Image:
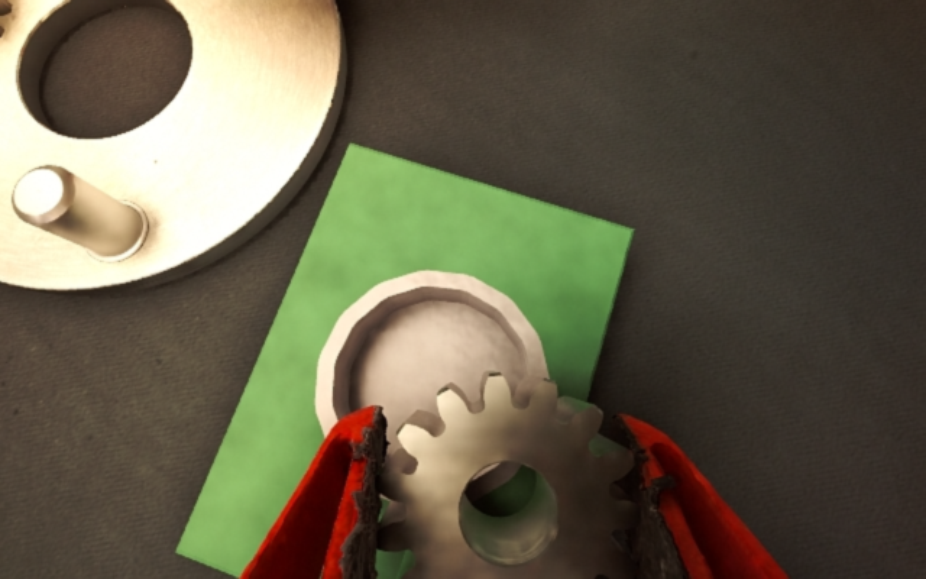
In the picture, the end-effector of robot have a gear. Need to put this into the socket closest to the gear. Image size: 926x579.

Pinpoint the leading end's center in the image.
(498, 477)
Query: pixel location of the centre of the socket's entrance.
(431, 383)
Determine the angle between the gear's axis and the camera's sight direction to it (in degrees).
12 degrees
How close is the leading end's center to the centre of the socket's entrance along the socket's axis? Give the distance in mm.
Hard to tell when looking along the axis: about 0 to 11 mm. A side view would settle it.
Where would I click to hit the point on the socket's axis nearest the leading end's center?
(430, 382)
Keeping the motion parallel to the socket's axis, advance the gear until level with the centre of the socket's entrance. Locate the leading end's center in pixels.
(497, 475)
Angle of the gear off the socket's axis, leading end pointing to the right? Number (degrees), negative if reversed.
-1
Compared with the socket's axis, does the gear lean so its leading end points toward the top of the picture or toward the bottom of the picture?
up
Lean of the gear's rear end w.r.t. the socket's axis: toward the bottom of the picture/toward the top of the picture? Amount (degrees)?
down, 5 degrees
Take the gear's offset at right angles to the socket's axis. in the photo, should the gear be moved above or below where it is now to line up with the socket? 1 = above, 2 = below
1
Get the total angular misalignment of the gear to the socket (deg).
5 degrees
